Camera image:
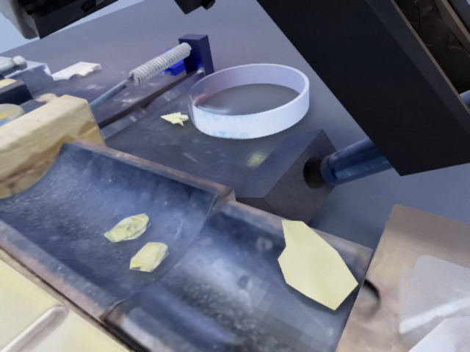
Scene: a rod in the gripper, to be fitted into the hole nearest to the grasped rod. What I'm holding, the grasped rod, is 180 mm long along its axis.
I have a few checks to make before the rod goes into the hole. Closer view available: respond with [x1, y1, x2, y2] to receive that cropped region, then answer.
[280, 90, 410, 220]
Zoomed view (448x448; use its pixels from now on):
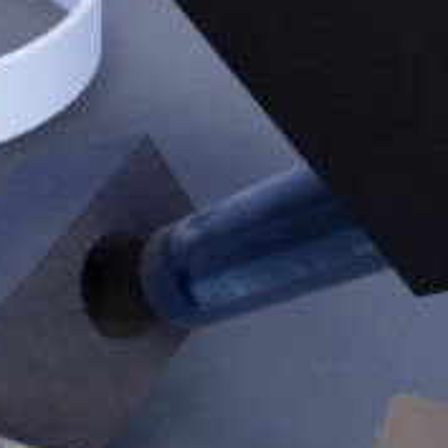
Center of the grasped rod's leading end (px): (185, 277)
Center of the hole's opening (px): (122, 287)
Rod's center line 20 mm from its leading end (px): (288, 237)
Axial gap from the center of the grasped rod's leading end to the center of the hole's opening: 0.0043 m
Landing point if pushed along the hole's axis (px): (160, 279)
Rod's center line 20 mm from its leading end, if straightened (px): (316, 266)

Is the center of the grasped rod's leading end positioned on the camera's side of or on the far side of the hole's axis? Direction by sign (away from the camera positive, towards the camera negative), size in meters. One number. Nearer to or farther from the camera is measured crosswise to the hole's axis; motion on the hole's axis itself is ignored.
+0.0070

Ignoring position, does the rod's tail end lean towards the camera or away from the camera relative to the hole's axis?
Towards

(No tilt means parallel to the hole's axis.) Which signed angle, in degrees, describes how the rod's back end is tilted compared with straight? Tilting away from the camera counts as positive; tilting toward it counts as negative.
-11°

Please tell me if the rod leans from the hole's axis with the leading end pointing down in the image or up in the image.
Down
